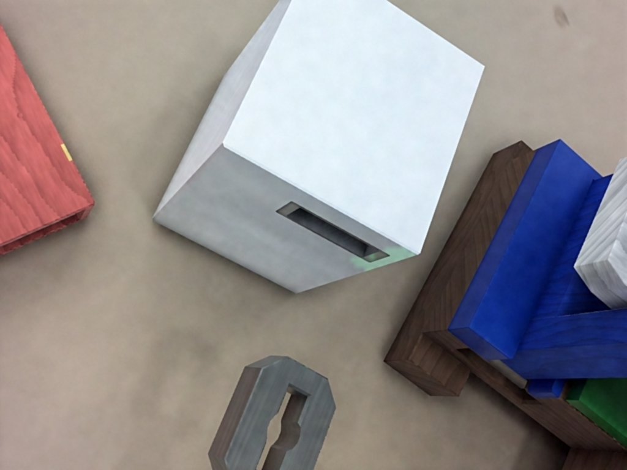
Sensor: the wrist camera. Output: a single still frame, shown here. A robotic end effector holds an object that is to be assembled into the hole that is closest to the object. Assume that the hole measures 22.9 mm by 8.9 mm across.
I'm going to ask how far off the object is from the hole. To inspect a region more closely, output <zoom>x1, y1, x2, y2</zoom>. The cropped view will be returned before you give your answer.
<zoom>180, 140, 510, 470</zoom>
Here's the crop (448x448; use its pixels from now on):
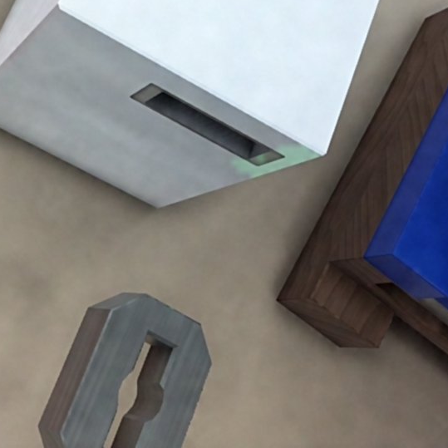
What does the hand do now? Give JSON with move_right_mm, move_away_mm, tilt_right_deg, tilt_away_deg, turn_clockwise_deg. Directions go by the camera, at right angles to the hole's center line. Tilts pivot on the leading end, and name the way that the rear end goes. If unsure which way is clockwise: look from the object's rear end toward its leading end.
{"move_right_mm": -4.2, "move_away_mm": 0.1, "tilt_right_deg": 0, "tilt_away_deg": 1, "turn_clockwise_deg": -12}
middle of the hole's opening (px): (207, 126)
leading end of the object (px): (161, 308)
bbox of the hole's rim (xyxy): [143, 91, 271, 159]
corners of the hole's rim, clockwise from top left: (143, 102), (162, 91), (271, 151), (248, 159)
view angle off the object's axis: 78.6°
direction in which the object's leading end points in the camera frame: [0.36, -0.86, 0.37]
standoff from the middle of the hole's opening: 33 mm
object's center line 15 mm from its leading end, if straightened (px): (128, 394)
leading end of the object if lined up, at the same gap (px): (138, 298)
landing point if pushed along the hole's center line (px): (228, 135)
